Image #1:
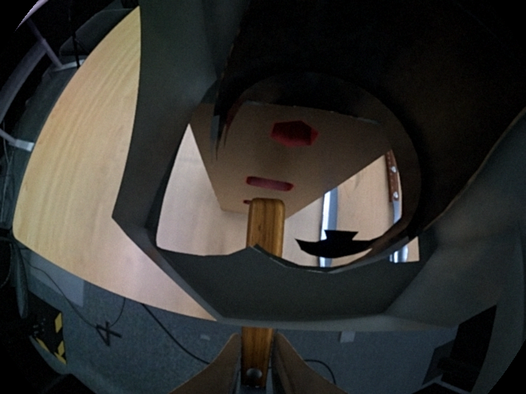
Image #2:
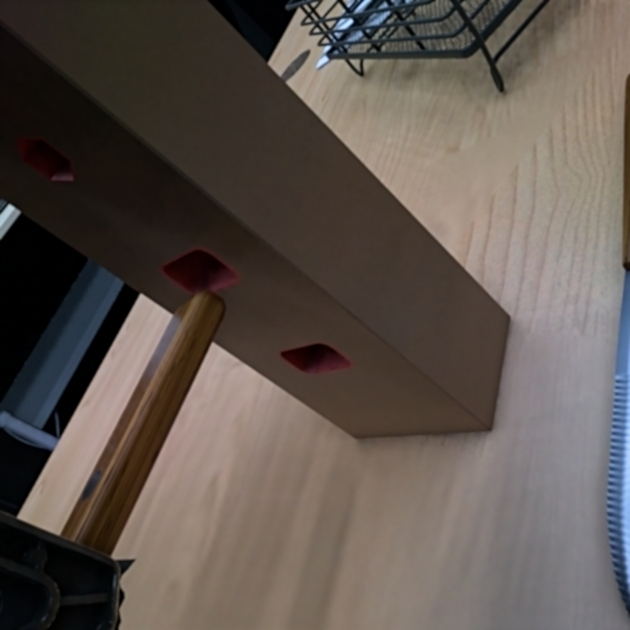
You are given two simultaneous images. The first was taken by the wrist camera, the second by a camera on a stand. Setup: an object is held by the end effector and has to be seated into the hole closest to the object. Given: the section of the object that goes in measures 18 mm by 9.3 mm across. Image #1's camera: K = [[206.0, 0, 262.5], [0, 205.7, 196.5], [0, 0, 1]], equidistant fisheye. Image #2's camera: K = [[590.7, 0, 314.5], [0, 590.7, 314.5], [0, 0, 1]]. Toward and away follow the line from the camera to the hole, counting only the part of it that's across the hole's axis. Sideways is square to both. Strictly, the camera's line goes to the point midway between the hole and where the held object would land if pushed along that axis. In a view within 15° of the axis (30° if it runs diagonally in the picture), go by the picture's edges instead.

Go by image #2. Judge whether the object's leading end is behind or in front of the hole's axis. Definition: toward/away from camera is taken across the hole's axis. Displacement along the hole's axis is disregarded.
behind

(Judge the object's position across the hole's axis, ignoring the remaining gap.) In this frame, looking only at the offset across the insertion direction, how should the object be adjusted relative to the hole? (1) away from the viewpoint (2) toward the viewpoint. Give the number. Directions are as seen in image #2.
2

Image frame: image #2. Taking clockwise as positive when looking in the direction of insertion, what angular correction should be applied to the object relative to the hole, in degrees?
7°

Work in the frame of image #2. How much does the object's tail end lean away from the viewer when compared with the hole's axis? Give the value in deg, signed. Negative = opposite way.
-4

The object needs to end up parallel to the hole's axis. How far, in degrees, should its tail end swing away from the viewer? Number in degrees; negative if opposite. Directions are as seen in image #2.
4

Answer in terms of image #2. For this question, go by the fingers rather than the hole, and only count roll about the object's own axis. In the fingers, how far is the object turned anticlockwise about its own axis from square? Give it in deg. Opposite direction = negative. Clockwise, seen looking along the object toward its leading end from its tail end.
2

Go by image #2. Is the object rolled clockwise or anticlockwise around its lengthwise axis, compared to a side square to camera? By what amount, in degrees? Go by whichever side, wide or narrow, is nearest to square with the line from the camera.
15 degrees clockwise

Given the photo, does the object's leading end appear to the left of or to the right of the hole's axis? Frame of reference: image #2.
right

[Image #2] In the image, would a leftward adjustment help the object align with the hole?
Yes

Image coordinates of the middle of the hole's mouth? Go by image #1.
(269, 184)

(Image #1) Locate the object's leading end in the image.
(267, 198)

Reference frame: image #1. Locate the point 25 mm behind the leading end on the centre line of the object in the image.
(264, 248)

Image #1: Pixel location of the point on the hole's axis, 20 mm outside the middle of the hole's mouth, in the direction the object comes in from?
(263, 224)

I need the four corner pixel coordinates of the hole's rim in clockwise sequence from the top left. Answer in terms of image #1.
(246, 175), (295, 184), (288, 192), (245, 184)

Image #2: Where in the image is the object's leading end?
(205, 300)

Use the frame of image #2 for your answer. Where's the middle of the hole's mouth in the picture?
(199, 273)

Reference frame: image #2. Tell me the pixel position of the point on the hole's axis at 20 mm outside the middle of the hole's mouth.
(168, 334)

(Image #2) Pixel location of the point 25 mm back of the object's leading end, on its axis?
(167, 377)

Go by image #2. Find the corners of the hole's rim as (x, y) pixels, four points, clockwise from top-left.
(158, 268), (201, 246), (243, 278), (197, 297)

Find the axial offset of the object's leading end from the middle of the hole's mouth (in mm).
6.1

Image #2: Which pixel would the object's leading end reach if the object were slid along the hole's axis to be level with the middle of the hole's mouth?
(214, 283)

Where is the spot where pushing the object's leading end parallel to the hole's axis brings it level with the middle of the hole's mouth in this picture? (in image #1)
(269, 187)

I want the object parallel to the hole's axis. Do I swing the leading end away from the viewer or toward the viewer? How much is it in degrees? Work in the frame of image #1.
2 degrees toward

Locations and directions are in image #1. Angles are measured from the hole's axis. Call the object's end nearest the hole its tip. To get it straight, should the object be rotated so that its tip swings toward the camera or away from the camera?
Toward the camera

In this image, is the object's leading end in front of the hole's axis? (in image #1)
no
